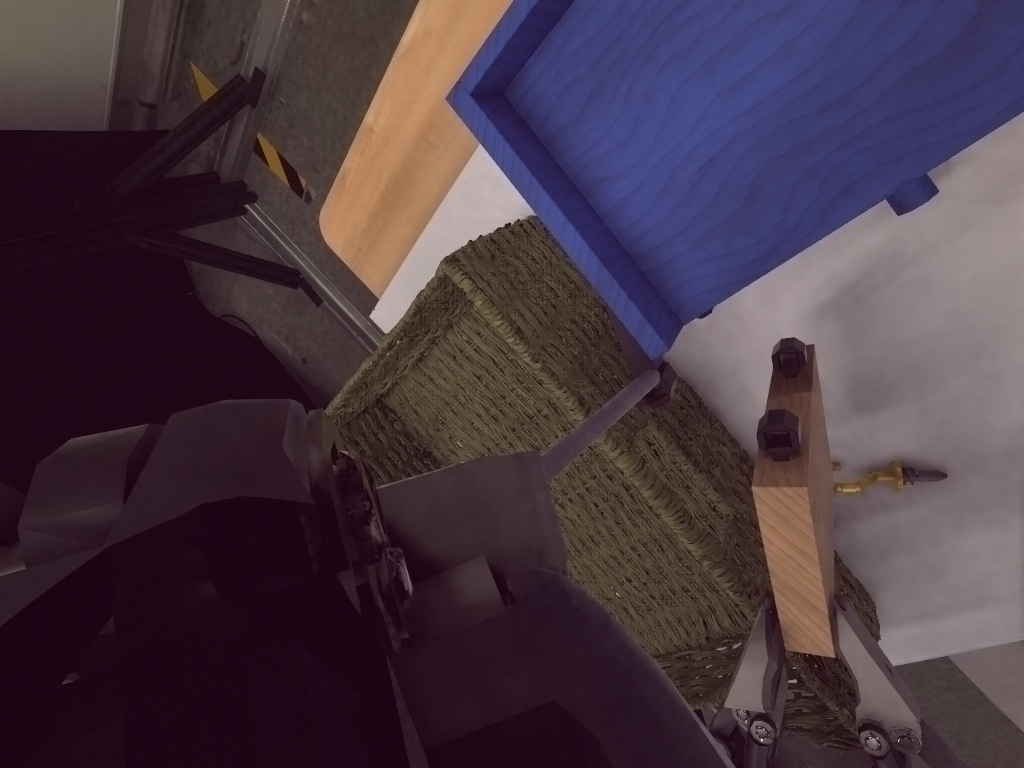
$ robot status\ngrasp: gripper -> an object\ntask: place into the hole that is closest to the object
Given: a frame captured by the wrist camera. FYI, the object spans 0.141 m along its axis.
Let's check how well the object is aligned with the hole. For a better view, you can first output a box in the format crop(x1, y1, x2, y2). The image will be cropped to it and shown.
crop(600, 320, 720, 440)
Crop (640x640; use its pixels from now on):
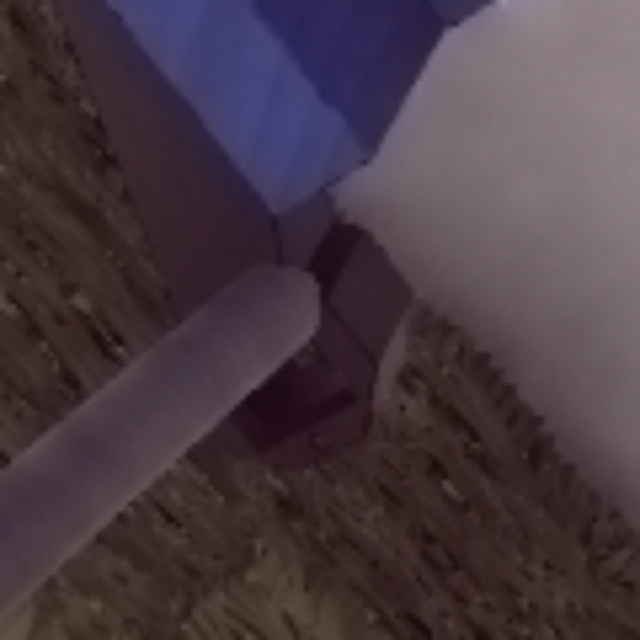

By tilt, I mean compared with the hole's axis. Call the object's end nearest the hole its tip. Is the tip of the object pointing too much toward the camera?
No

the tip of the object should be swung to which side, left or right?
left

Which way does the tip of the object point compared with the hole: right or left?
Right

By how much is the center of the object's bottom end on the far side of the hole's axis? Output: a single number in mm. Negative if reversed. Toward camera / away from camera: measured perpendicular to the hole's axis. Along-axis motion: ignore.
-9.0

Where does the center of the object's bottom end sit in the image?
[295, 289]

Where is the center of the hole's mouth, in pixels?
[271, 379]

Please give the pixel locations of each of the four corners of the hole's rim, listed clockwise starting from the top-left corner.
[195, 361], [283, 312], [349, 398], [261, 445]

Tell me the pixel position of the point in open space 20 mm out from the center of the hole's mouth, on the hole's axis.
[193, 521]

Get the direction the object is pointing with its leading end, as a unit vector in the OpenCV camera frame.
[0.55, -0.31, 0.78]

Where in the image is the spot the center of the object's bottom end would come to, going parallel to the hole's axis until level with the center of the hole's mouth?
[306, 268]
